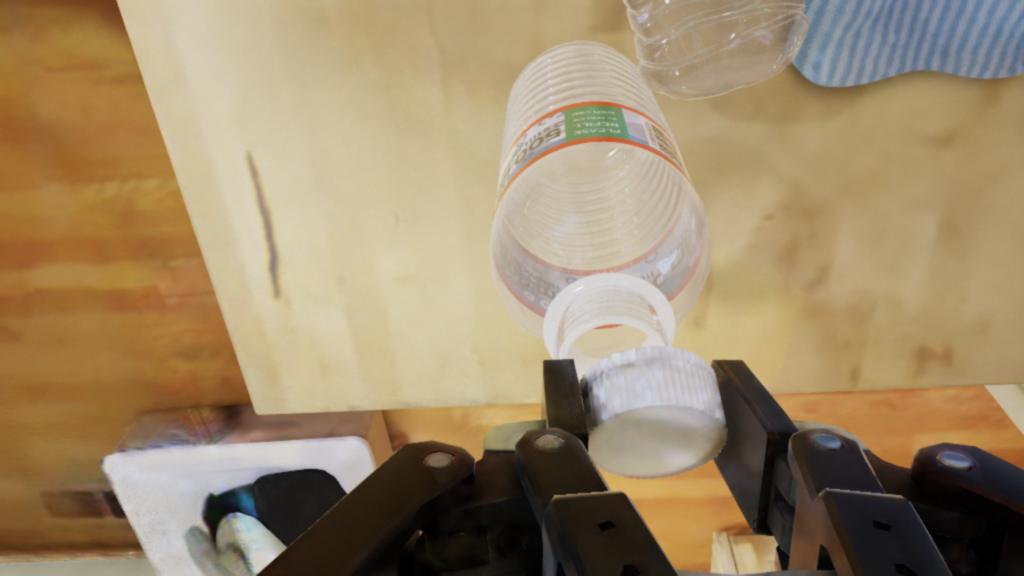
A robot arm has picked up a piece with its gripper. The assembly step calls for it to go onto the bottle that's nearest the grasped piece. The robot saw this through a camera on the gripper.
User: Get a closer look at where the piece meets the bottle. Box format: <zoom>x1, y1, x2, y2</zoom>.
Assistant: <zoom>540, 260, 820, 540</zoom>
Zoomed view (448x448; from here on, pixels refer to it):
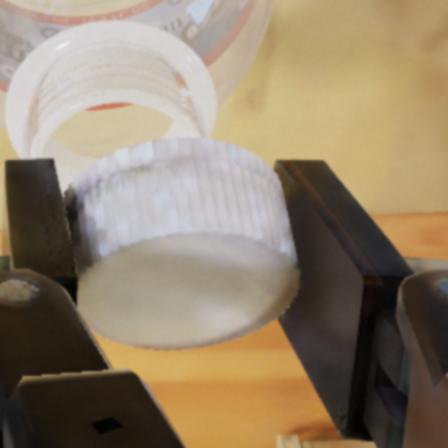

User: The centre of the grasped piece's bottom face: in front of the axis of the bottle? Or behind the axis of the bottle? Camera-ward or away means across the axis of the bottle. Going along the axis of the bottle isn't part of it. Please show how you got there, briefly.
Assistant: Leading end at (169, 204), bottle at (117, 167)
Gap along the axis ≈ 7.0 mm
Pushed straight on, it lands at (163, 173)
Its miss has a component of 12.0 px away from the viewer
Scale that way ≈ 5.64 px/mm
Offset = 12.0 / 5.64 = 2.1 mm
So: behind

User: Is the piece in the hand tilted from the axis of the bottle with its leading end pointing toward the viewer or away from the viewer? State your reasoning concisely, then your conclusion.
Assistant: If it were straight, the piece would be seen about 39° from end-on
It's seen about 55° from end-on
Its tail end leans 55 - 39 = 16° away from the viewer, so its leading end points toward the viewer
So: toward

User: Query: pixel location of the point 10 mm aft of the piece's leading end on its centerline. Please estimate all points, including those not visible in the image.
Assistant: (179, 266)

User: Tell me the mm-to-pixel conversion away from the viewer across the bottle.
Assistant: 5.7

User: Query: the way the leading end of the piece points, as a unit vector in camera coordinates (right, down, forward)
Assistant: [-0.01, -0.73, 0.69]

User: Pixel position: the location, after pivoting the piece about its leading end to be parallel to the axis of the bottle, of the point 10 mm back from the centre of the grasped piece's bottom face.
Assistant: (177, 251)
